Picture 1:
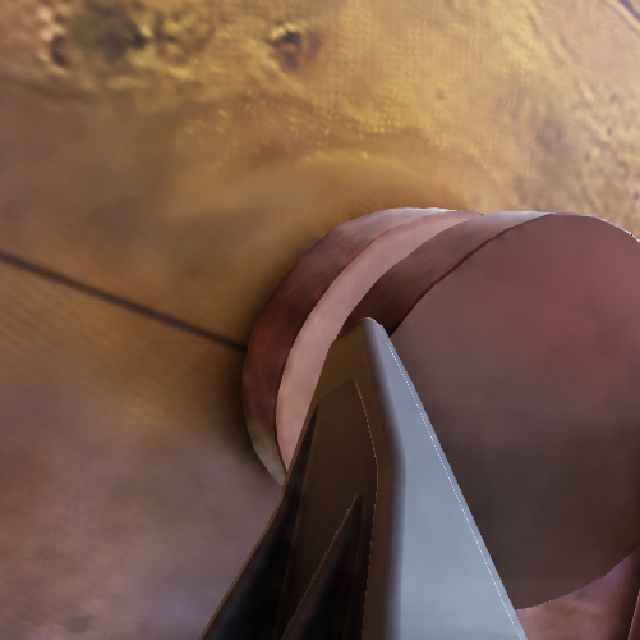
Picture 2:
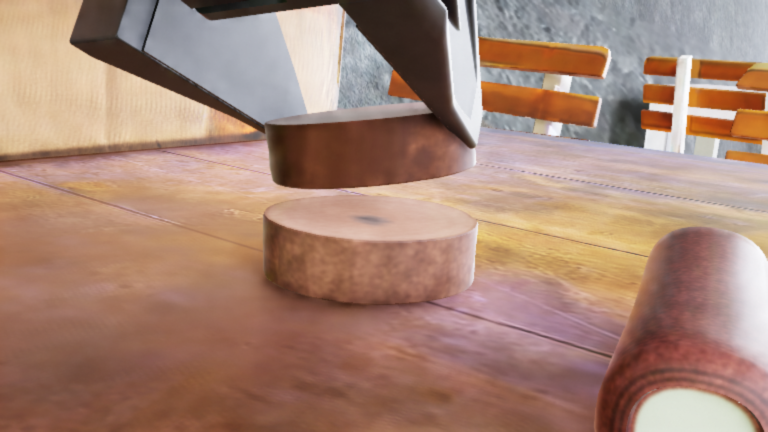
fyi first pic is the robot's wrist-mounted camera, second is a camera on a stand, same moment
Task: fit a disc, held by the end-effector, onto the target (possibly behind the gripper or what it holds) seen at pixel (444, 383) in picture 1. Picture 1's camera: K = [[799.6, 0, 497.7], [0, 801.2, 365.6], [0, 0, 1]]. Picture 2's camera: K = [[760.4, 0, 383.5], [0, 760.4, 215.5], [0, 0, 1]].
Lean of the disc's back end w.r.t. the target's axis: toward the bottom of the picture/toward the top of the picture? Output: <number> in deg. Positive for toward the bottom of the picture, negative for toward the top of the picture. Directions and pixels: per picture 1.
4
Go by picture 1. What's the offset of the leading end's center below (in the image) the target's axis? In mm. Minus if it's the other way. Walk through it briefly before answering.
Leading end at (489, 396), target at (444, 383)
Gap along the axis ≈ 14.6 mm
Pushed straight on, it lands at (446, 379)
Its miss has a component of 4.4 px toward the top of the picture
Scale that way ≈ 5.16 px/mm
Offset = 4.4 / 5.16 = 0.9 mm
Answer: -0.9
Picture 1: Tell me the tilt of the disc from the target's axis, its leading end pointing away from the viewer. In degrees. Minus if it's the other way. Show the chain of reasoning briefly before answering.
If it were straight, the disc would be seen about 38° from end-on
It's seen about 31° from end-on
Its back end leans 38 - 31 = 7° toward the viewer, so its leading end points away from the viewer
Answer: 7
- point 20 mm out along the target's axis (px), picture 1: (505, 408)
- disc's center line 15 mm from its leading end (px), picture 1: (530, 419)
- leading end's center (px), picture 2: (375, 170)
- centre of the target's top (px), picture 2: (371, 214)
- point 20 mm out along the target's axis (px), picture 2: (375, 153)
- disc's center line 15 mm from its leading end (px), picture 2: (371, 123)
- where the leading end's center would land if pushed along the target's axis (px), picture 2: (373, 214)
